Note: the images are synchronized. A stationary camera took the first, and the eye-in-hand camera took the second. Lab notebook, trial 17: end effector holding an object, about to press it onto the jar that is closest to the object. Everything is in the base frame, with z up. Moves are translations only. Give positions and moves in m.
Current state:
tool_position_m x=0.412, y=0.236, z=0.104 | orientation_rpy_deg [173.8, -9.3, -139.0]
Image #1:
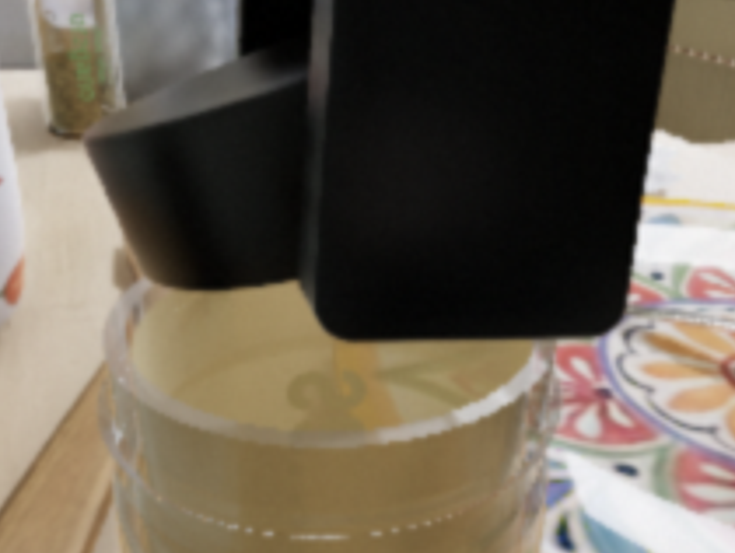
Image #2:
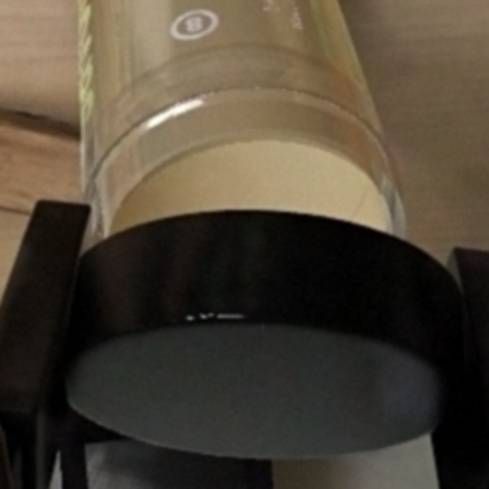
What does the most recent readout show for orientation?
[173.8, -9.3, -139.0]
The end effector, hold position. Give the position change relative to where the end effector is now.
x=0.000, y=0.000, z=0.000
